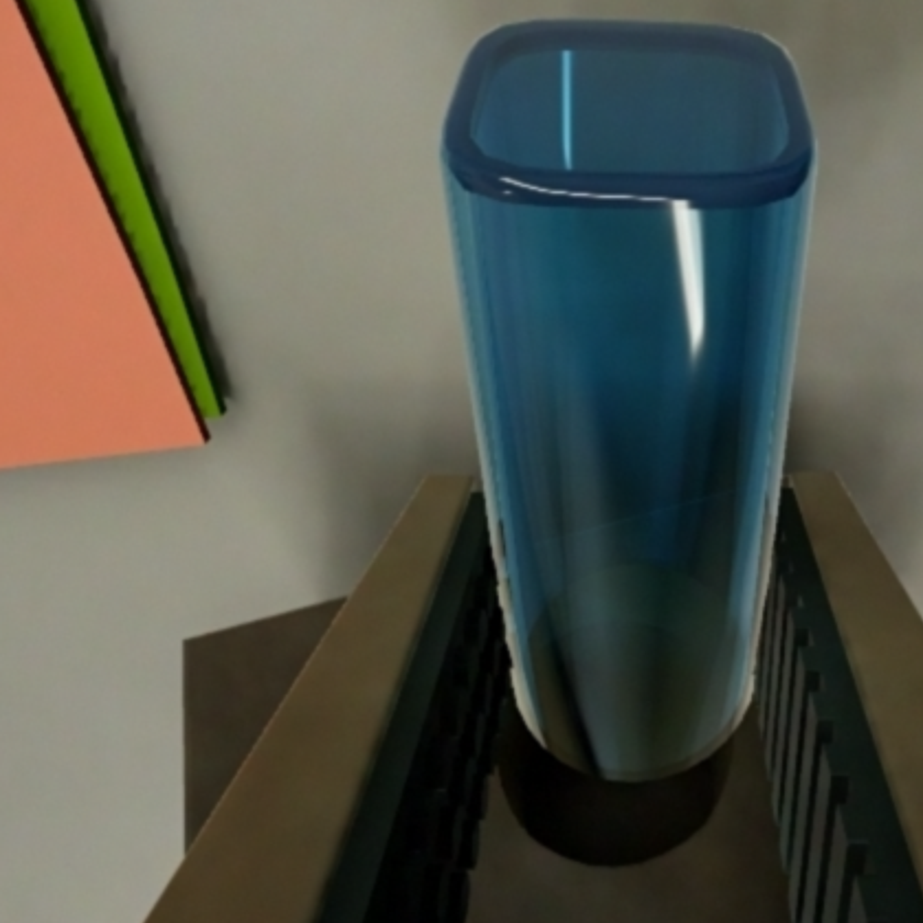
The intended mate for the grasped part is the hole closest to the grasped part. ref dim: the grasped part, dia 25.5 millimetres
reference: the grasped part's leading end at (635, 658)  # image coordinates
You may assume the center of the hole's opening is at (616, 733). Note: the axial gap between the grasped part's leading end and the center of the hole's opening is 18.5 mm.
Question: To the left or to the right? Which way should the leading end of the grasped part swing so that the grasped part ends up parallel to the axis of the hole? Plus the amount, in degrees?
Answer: 0°
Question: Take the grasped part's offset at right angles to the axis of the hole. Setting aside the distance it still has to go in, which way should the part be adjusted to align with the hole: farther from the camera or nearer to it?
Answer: Nearer
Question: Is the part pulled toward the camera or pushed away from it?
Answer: pushed
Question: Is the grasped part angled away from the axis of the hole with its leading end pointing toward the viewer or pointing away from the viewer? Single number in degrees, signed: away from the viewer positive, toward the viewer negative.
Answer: -9
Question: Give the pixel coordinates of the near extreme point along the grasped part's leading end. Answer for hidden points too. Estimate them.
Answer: (638, 782)
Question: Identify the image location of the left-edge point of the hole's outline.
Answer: (495, 739)
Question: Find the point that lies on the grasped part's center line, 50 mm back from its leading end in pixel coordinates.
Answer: (633, 278)
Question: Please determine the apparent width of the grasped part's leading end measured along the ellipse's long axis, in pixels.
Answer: 244 px
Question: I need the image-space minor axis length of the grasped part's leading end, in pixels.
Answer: 223 px
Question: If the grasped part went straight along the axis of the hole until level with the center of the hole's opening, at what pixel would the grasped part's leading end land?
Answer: (634, 709)
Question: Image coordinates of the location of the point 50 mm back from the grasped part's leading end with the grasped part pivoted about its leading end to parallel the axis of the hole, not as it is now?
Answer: (640, 370)
